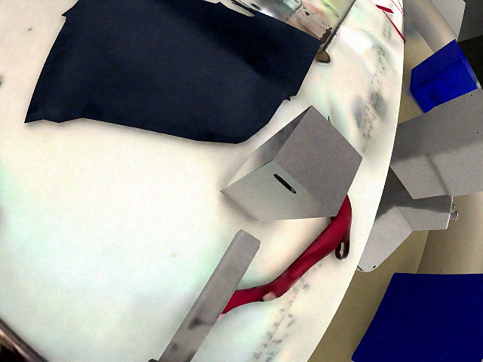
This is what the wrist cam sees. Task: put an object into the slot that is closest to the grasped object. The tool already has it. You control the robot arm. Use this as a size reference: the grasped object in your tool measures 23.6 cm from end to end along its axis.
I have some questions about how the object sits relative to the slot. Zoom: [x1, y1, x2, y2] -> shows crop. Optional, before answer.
[170, 150, 360, 340]
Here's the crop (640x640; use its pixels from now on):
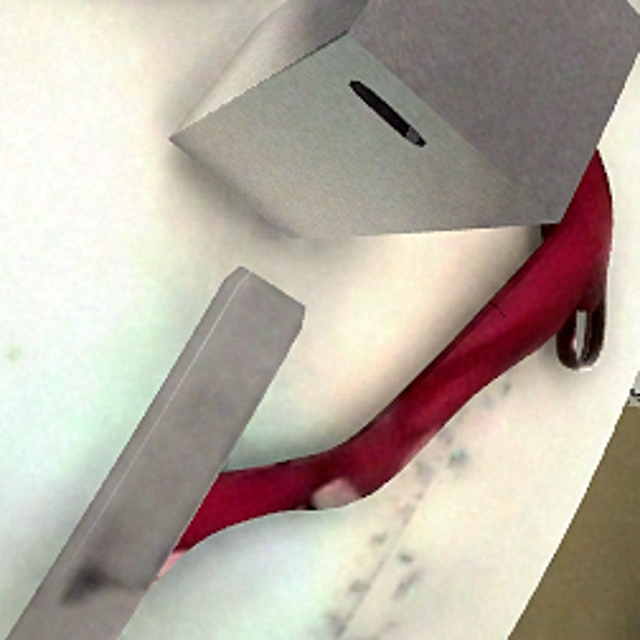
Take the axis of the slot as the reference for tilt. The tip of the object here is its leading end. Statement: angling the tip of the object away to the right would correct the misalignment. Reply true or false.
true
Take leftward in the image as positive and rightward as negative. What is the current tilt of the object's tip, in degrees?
5°
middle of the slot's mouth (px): (387, 114)
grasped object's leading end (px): (273, 287)
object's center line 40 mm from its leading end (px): (102, 575)
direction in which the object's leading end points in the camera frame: [0.49, -0.79, 0.36]
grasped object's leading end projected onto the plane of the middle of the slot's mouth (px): (388, 117)
